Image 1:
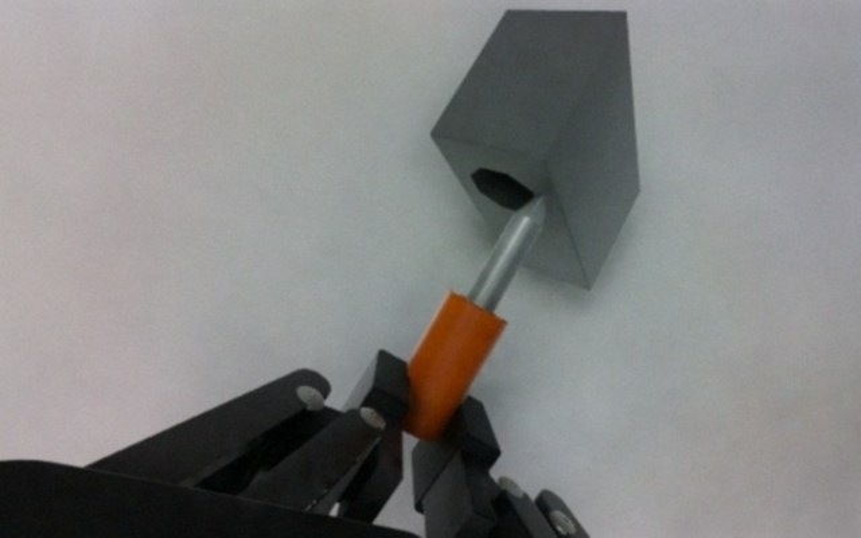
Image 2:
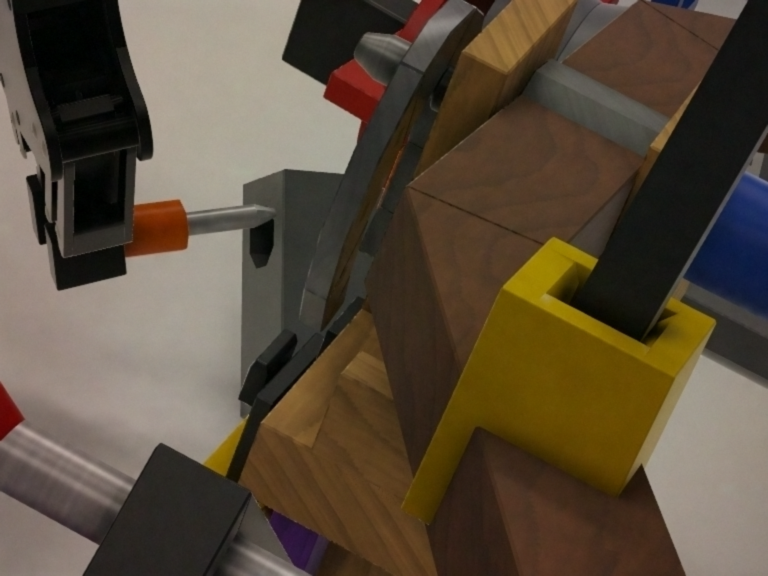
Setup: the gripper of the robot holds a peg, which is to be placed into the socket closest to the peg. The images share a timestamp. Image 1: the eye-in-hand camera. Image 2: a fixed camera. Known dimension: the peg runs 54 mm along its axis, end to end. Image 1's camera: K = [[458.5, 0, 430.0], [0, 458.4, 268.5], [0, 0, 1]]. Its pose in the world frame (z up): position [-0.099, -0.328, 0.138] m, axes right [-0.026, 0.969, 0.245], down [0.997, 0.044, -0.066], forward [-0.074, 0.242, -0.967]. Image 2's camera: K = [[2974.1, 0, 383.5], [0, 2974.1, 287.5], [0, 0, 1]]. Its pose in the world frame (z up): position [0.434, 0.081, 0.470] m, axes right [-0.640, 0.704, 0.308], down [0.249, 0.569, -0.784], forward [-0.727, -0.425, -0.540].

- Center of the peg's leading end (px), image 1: (542, 195)
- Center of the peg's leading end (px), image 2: (275, 213)
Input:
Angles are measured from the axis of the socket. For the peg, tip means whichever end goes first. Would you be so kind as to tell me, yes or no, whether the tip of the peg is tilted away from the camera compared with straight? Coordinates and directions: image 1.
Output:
No
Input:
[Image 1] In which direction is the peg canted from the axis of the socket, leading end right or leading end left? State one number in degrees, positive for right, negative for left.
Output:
0.7
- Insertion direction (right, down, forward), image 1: [0.49, -0.85, 0.18]
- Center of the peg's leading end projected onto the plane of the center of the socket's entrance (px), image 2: (278, 213)
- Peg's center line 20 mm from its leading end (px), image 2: (203, 222)
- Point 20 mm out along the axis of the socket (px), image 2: (191, 231)
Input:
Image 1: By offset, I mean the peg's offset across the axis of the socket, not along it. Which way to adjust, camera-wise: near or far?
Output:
Far.
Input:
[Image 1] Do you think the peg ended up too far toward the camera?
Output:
Yes
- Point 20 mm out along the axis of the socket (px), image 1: (461, 266)
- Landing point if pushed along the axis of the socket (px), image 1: (544, 191)
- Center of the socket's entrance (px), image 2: (261, 237)
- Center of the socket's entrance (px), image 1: (504, 191)
